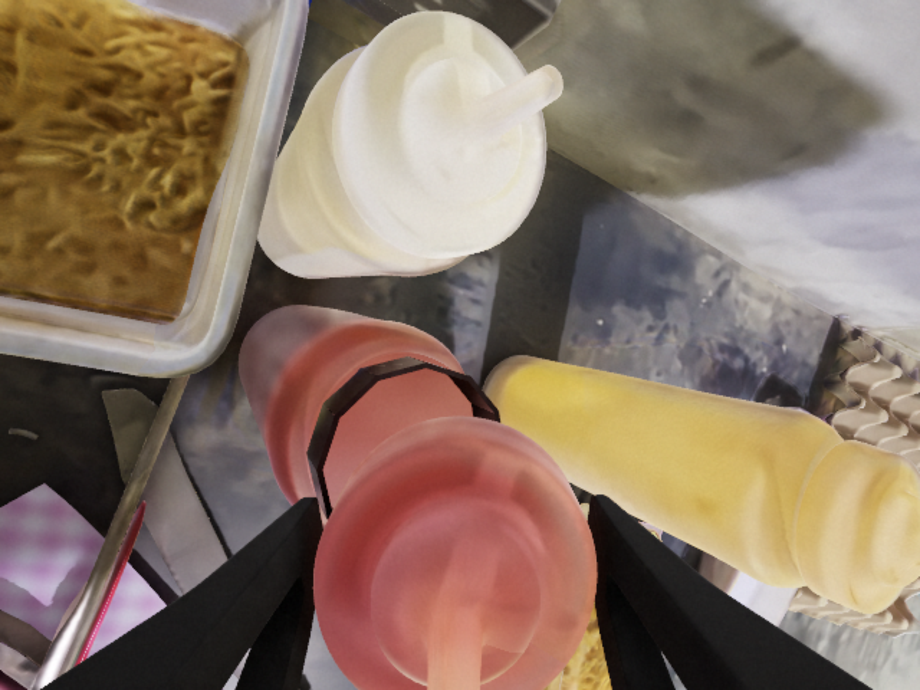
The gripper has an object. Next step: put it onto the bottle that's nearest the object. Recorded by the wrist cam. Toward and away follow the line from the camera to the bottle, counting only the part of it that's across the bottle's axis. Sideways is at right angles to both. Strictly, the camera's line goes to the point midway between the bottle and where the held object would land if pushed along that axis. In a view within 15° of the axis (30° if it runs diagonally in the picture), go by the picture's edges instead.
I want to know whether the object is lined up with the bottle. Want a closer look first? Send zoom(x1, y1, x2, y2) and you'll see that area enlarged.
zoom(260, 200, 750, 690)
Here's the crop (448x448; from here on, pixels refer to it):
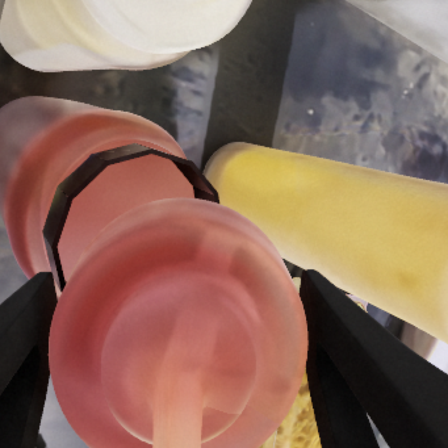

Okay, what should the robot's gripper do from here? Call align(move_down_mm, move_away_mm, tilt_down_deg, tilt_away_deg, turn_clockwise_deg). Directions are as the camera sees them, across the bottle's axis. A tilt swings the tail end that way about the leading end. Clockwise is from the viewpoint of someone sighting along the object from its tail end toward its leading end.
align(-8.0, -8.1, -18, 19, 0)
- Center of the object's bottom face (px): (178, 315)
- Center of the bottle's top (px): (145, 239)
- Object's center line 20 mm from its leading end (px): (177, 366)
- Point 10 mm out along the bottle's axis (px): (160, 251)
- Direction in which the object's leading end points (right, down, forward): [0.00, -0.10, 0.99]
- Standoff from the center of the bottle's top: 21.4 mm
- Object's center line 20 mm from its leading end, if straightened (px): (222, 361)
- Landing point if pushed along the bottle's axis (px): (144, 279)
